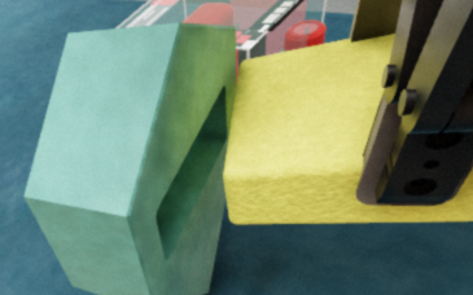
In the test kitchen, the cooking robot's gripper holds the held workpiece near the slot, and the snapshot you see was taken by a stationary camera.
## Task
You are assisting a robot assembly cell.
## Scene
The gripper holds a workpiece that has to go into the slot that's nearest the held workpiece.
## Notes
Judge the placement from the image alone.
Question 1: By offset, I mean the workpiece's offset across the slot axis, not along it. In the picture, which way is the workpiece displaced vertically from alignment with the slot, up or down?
Up
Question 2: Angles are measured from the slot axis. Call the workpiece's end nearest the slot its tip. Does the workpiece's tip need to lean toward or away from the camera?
It needs to lean away from the camera.
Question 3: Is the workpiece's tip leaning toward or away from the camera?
It's leaning toward the camera.
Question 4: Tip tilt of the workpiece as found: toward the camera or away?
As found, the tip is tilted 6° toward the camera.
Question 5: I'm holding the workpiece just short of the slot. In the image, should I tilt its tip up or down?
Up
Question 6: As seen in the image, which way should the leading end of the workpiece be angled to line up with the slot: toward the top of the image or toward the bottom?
top
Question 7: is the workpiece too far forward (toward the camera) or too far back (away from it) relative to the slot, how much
too far back, 13.6 mm
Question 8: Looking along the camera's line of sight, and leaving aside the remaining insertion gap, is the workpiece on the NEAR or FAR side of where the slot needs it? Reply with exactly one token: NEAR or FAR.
FAR
